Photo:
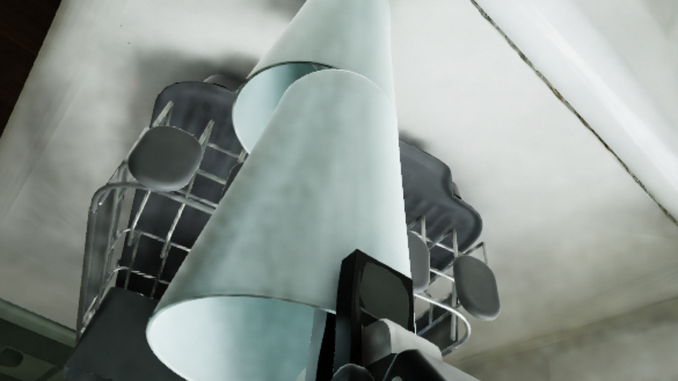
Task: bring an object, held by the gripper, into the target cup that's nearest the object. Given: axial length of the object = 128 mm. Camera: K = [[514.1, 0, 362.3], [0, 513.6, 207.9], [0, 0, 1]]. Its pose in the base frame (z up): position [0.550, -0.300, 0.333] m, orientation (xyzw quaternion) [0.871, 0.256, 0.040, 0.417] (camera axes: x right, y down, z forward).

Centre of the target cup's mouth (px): [314, 133]
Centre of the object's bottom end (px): [339, 116]
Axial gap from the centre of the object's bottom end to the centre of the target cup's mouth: 10 mm
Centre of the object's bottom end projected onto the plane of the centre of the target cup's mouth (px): [342, 104]
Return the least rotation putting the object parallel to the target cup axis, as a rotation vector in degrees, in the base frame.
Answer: [0, -1, 0]
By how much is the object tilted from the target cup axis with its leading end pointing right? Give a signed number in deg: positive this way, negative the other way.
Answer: -1
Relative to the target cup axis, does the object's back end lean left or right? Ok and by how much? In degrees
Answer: Right, 1 deg
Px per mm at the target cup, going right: 1.9
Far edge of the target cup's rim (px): [300, 184]
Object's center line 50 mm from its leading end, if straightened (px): [318, 191]
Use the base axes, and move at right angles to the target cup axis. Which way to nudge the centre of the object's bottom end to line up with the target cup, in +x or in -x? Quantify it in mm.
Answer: -x, 4 mm
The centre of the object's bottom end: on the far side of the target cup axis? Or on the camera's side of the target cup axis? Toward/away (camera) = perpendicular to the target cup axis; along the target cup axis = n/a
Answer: Camera's side
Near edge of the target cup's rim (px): [332, 68]
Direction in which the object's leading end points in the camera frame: [0.12, -0.75, 0.65]
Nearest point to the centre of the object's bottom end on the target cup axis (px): [310, 145]
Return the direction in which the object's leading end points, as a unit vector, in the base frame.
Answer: [-0.02, -0.01, -1.00]
